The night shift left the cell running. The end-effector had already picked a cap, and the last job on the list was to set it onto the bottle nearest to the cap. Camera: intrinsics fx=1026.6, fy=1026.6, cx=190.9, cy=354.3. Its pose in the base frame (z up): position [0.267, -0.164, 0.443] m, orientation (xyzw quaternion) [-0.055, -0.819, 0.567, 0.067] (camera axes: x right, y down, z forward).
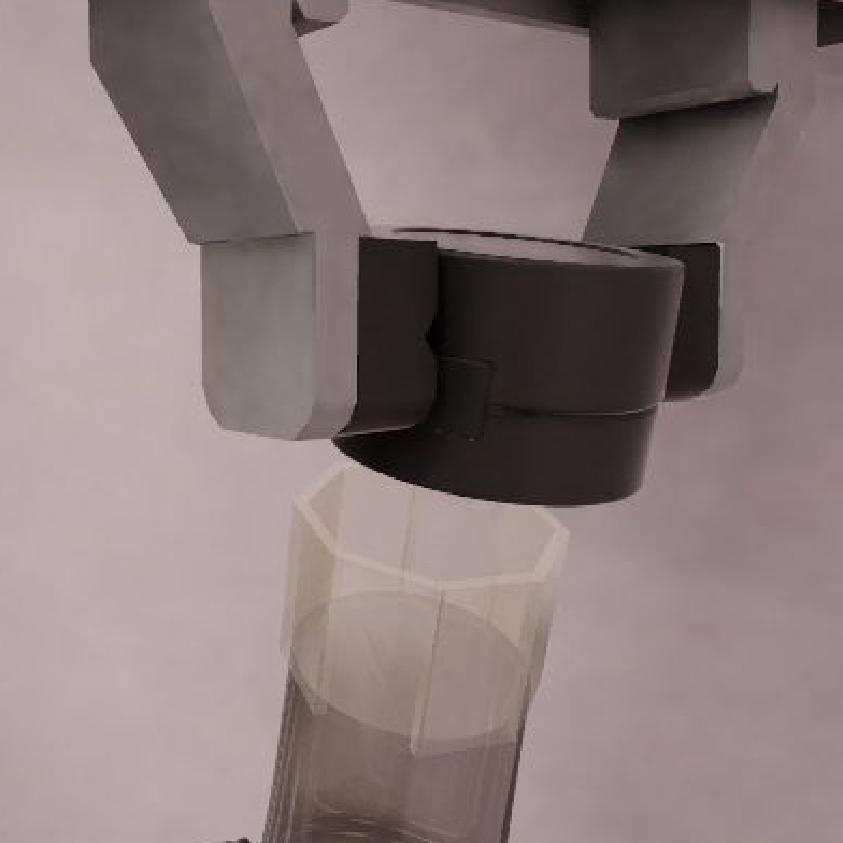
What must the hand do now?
Swing the cap's rear end 8° towards the camera, pivoting on its lower end. Shift the cap 4 mm left and 5 mm towards the camera. Then guide it straight on.
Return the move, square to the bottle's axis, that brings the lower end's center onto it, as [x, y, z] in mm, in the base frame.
[5.9, 2.1, 0.0]
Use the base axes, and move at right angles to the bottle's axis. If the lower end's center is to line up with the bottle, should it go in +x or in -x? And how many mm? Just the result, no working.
+x, 6 mm
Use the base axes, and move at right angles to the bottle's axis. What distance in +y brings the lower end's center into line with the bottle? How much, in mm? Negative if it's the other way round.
2
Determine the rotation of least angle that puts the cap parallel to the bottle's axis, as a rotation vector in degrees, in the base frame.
[-8, 3, 0]
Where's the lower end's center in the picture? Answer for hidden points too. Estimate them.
(480, 453)
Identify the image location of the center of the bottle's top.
(429, 515)
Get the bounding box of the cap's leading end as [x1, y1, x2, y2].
[327, 411, 644, 509]
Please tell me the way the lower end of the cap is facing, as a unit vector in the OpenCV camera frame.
[-0.08, 0.97, 0.21]
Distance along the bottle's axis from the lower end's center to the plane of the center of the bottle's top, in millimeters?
6 mm
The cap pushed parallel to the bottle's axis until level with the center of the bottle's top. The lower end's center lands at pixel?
(472, 503)
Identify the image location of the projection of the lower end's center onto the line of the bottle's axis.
(437, 464)
